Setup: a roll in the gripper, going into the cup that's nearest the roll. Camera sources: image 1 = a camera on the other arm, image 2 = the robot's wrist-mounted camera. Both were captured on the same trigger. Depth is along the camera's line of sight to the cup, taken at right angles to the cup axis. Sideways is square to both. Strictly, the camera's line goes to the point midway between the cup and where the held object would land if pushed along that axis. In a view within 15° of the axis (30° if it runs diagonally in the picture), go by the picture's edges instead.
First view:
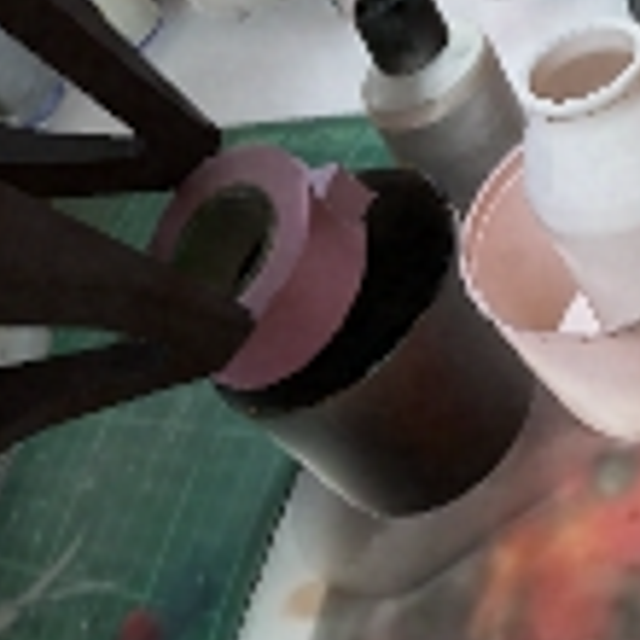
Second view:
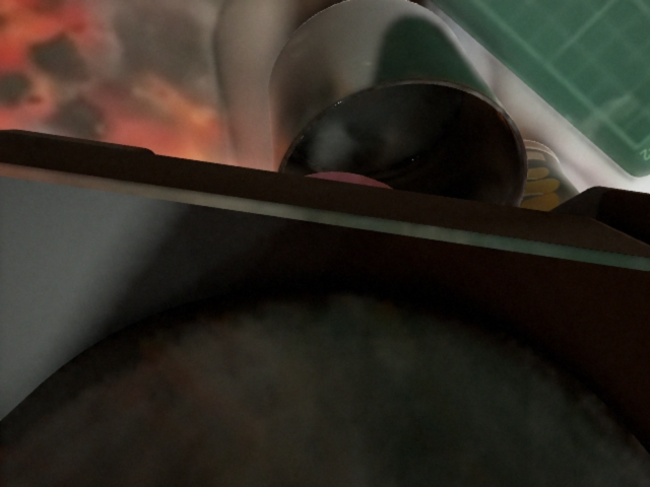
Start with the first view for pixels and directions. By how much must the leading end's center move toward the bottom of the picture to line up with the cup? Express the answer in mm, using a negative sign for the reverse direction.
-7.1
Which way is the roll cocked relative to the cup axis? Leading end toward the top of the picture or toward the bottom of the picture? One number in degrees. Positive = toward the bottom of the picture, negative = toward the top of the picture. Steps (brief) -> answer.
Leading end at (276, 282)
10 mm back along its center line: (246, 262)
If it were straight, that would be at (249, 251)
The difference has a component of 9.6 px toward the bottom of the picture
At about 5.49 px/mm, that's 9.6 / 5.49 = 1.7 mm
Its rear end leans asin(1.7 / 10) = 10° that way, so its leading end points toward the top of the picture
Answer: -10
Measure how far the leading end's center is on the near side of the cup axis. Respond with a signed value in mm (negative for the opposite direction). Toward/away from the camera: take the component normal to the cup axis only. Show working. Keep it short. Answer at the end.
The first view: leading end at (276, 282), cup at (323, 282)
The second view: leading end at (342, 252), cup at (401, 195)
Let g be the gap along the axis, d the offset away from the first view's camera, and s the offset downward in the first view
s ≈ 7.1 mm
In the first view it looks 6.4 mm out along the axis: 0.78 g + 0.62 d - 0.01 s = 6.4
In the second view it looks -16.8 mm across the axis (right is positive): 1.0 d = -16.8
Solving: g = 21.6 mm, d = -16.8 mm
Answer: 16.8
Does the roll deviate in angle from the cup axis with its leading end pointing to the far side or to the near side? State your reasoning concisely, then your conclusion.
If it were straight, the roll would be seen about 53° from end-on
It's seen about 45° from end-on
Its rear end leans 53 - 45 = 8° to the near side, so its leading end points to the far side
Answer: far side
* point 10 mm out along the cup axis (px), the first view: (300, 254)
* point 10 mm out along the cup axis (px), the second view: (409, 220)
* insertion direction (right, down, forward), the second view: [-0.12, -0.64, 0.76]
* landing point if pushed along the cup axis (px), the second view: (330, 195)
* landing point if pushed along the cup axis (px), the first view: (330, 343)
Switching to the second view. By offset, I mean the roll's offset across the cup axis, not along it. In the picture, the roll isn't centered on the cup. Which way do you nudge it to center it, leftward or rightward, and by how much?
Rightward, 17.3 mm
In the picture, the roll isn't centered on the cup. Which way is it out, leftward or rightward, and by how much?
Leftward, 17.3 mm
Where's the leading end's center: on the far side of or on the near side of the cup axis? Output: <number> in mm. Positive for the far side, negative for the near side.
-5.9
